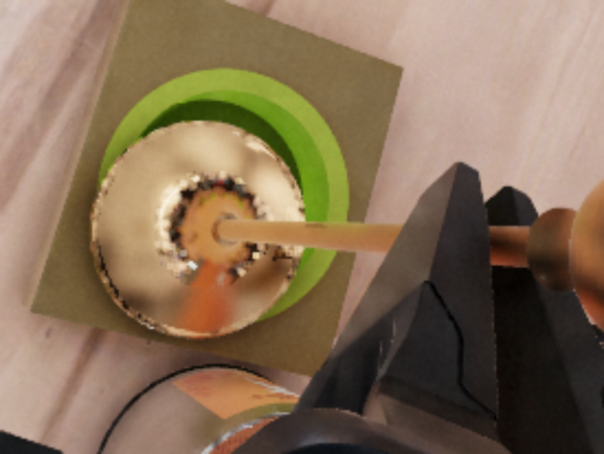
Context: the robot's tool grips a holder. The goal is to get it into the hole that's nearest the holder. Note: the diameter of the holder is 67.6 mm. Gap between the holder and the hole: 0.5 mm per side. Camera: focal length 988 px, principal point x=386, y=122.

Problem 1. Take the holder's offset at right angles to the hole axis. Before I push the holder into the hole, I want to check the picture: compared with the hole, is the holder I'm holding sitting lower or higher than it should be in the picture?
lower
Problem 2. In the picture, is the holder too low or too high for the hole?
It's too low in the picture.
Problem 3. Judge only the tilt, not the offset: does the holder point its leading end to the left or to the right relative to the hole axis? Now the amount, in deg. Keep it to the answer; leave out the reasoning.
0°
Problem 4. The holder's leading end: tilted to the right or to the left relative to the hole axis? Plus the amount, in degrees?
0°
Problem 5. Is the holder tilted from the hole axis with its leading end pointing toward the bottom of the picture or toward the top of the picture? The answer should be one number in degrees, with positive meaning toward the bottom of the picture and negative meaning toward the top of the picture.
-1
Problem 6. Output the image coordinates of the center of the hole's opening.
x=229, y=196
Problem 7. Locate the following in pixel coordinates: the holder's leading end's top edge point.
x=202, y=121
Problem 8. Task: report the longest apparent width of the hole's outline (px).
214 px
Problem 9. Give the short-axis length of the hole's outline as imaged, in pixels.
207 px
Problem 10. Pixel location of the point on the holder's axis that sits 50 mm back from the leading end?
x=246, y=230
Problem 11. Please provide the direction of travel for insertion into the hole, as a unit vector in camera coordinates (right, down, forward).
[-0.41, 0.09, 0.91]
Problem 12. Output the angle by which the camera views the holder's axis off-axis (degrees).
14°
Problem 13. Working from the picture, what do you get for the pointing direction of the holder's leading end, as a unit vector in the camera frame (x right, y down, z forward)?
[-0.42, 0.08, 0.90]
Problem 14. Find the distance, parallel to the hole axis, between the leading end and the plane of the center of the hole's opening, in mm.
Unclear at this size: roughly 0 to 22 mm. A closer look would help.
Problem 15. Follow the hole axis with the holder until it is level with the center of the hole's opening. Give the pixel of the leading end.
x=199, y=228
